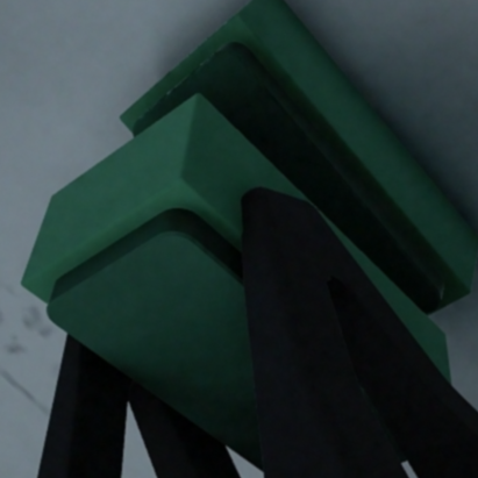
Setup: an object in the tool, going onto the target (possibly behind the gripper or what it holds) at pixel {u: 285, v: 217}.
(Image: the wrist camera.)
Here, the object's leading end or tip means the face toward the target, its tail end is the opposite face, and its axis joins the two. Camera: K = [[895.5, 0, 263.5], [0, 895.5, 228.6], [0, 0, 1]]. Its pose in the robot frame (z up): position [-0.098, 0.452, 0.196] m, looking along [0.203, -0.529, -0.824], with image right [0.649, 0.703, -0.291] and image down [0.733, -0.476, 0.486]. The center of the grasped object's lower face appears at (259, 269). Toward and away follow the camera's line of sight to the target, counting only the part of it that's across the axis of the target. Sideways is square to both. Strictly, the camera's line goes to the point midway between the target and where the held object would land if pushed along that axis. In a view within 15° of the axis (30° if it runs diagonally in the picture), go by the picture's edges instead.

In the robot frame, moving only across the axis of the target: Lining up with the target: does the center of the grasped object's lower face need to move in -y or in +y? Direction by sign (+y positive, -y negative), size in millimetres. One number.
2.3

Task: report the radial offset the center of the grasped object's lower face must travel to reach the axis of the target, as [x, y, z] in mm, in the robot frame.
[-1.6, 2.3, 0.0]

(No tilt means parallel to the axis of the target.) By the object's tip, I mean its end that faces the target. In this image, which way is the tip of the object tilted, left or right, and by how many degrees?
Left, 17 degrees

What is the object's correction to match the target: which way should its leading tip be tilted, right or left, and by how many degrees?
Right, 17 degrees

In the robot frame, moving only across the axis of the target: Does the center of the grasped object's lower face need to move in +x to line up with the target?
No

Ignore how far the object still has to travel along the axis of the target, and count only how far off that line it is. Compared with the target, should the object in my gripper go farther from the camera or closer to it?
It should go closer to the camera.

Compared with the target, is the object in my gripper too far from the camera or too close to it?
It's too far from the camera.

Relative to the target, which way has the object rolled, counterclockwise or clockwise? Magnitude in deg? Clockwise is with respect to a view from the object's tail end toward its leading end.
Clockwise, 5 deg

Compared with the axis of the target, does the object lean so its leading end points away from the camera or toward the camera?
Toward

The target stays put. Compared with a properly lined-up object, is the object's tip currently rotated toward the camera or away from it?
The tip is rotated 6° toward the camera.

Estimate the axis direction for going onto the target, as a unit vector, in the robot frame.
[0.00, 0.00, -1.00]

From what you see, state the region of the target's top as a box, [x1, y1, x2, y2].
[122, 40, 451, 366]

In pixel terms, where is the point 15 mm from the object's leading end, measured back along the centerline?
(253, 338)

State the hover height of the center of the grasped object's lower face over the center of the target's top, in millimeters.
13.3 mm

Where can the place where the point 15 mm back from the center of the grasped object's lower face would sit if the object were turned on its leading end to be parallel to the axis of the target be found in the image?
(230, 321)
